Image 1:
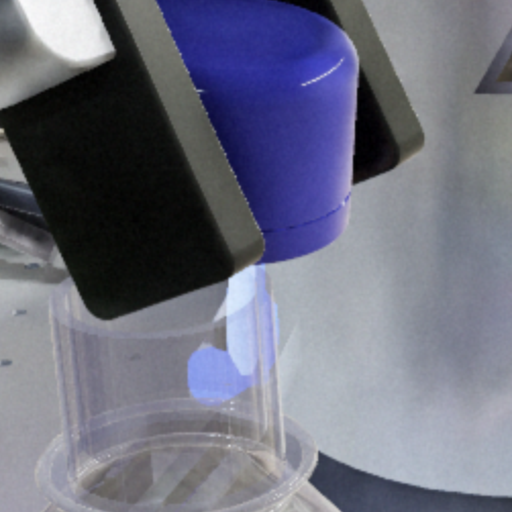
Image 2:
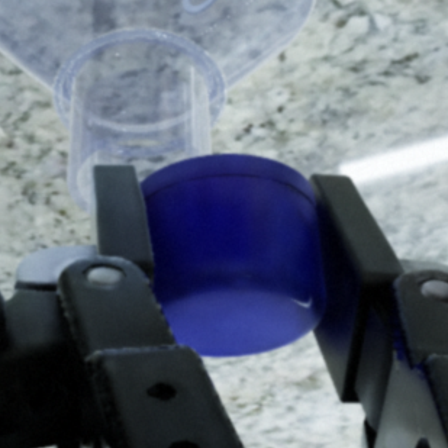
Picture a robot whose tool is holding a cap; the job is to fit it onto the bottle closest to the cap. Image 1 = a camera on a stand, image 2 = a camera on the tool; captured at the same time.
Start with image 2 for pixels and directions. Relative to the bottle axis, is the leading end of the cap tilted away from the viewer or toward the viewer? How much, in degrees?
8° toward
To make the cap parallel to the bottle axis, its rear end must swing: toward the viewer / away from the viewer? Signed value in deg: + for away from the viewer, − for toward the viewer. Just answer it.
-8
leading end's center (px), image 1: [213, 210]
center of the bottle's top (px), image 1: [160, 293]
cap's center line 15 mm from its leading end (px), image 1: [219, 89]
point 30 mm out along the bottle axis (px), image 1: [136, 37]
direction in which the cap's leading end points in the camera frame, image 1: [-0.03, 0.91, 0.42]
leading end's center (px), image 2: [220, 205]
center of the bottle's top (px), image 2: [140, 182]
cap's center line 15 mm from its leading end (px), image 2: [226, 285]
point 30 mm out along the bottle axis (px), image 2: [140, 332]
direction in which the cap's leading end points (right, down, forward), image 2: [0.00, -0.84, 0.55]
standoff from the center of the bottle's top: 5 mm
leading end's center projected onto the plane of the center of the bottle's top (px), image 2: [218, 183]
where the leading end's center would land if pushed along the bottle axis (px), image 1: [216, 249]
